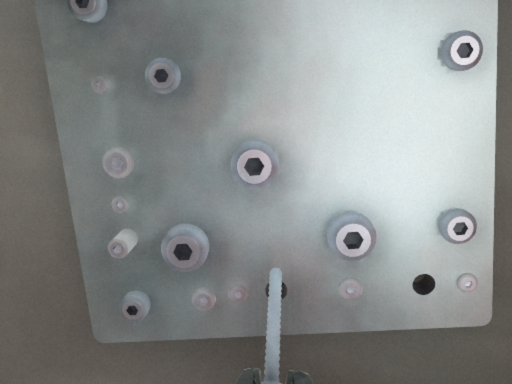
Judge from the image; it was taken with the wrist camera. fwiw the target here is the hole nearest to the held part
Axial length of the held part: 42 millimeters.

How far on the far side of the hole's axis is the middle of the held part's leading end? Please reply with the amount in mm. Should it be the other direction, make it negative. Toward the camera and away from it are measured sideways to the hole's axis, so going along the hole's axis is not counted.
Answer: -8

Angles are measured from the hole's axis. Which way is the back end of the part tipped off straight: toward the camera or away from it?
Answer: The back end is tipped away from the camera.

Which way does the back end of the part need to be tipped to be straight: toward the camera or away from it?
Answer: The back end needs to be tipped toward the camera.

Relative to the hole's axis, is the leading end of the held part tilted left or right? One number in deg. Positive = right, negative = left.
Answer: 0.7

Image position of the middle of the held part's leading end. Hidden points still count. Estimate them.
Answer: (275, 271)

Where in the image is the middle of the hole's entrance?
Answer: (276, 290)

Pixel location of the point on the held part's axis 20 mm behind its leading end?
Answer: (273, 328)

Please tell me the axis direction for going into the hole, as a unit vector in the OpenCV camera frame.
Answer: [0.05, -0.22, 0.97]

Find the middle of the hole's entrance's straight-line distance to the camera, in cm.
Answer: 13.9 cm

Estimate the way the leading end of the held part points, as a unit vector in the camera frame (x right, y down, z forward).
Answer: [0.06, -0.51, 0.86]

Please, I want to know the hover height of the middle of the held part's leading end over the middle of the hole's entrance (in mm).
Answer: 5 mm

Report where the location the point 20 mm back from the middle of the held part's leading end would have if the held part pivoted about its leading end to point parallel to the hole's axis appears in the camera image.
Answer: (275, 305)

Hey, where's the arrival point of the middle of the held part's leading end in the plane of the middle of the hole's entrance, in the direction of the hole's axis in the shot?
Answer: (276, 264)

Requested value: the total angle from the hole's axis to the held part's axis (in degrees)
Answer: 18.1°
